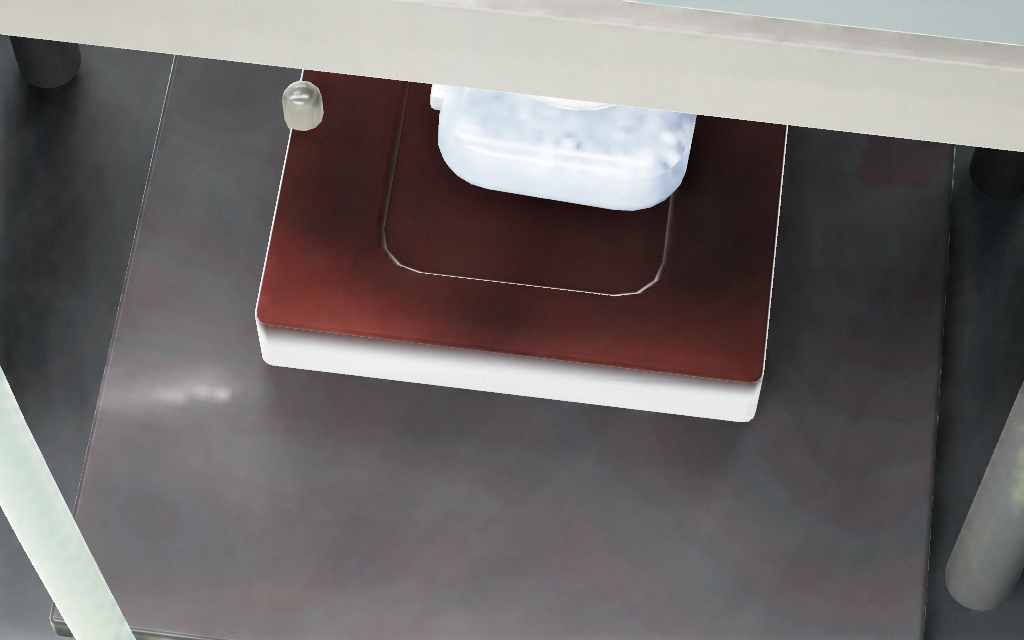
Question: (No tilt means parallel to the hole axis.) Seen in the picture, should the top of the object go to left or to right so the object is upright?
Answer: left
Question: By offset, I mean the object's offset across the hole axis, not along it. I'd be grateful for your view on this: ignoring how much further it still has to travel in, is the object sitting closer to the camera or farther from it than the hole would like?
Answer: farther
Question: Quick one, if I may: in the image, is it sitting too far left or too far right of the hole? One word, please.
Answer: right
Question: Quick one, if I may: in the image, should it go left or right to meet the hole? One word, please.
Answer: left
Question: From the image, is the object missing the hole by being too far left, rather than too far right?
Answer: No
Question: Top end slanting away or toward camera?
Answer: away
